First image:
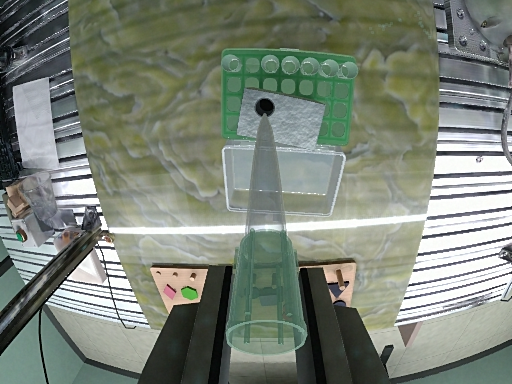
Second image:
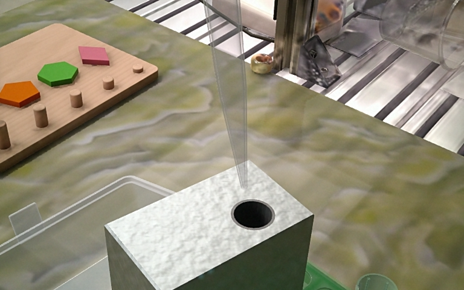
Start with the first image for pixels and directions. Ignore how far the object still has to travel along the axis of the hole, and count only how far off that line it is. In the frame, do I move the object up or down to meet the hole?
up

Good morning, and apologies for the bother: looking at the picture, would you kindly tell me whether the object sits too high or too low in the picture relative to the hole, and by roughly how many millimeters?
Too low, by 3.9 mm

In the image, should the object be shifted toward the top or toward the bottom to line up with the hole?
Toward the top

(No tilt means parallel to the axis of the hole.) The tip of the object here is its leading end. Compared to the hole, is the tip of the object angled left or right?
Left.

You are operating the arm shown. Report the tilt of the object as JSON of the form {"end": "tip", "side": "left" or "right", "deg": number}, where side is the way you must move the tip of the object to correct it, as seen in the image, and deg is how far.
{"end": "tip", "side": "right", "deg": 3}

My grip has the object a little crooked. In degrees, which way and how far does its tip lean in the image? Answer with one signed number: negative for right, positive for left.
3°

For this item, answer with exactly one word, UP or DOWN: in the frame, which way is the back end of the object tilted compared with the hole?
DOWN

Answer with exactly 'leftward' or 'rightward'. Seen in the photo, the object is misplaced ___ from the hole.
rightward

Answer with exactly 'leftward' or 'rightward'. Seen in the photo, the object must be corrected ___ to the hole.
leftward
